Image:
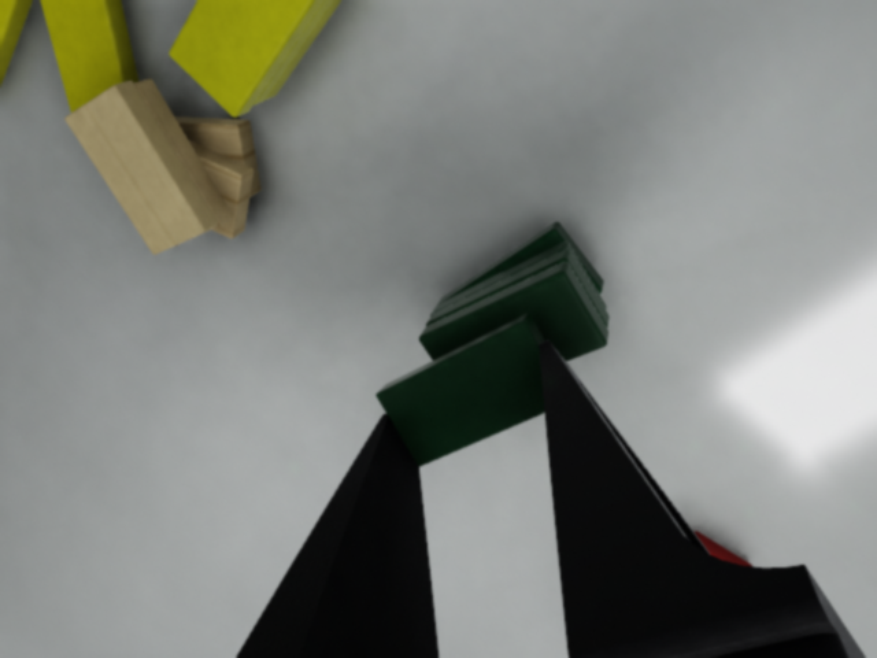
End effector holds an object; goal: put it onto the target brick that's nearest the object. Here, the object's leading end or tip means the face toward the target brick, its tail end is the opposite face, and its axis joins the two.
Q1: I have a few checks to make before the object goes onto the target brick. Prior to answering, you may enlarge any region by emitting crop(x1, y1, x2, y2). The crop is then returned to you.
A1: crop(270, 200, 680, 610)
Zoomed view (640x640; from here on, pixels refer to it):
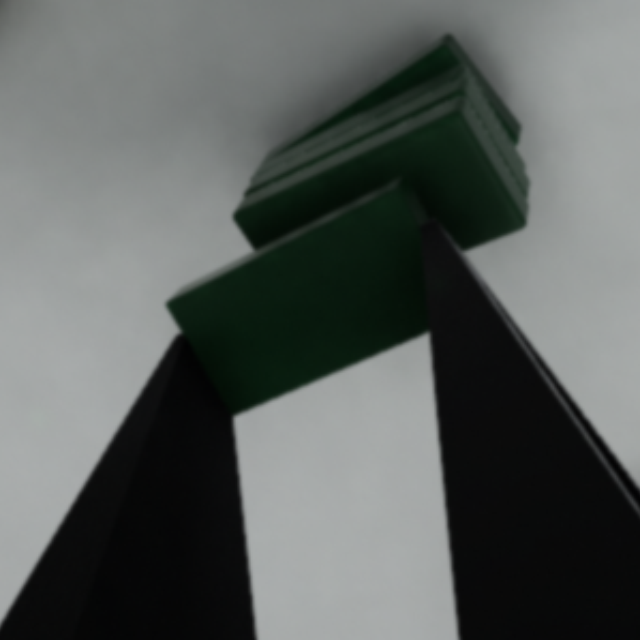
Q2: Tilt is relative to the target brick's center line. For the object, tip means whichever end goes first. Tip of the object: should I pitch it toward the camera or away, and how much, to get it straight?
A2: Toward, 11.8°
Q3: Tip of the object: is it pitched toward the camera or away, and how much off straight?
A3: Away, 11.8°
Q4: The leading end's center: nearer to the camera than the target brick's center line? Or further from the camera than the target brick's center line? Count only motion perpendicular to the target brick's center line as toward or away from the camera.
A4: Further
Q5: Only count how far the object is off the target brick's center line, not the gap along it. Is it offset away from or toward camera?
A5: Away
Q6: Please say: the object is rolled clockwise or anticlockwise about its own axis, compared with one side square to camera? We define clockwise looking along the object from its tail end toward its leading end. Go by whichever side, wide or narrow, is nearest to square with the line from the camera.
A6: Clockwise
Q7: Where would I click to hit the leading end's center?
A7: [320, 292]
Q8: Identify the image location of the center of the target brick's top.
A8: [371, 223]
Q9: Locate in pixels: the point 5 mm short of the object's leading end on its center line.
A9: [312, 304]
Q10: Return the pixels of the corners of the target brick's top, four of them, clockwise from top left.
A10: [226, 216], [458, 109], [530, 230], [297, 319]
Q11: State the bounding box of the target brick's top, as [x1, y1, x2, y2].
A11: [226, 109, 530, 319]
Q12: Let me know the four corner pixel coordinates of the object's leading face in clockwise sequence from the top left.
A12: [179, 287], [405, 174], [474, 298], [245, 397]
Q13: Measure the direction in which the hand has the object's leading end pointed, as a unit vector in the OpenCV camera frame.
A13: [0.29, -0.29, 0.91]
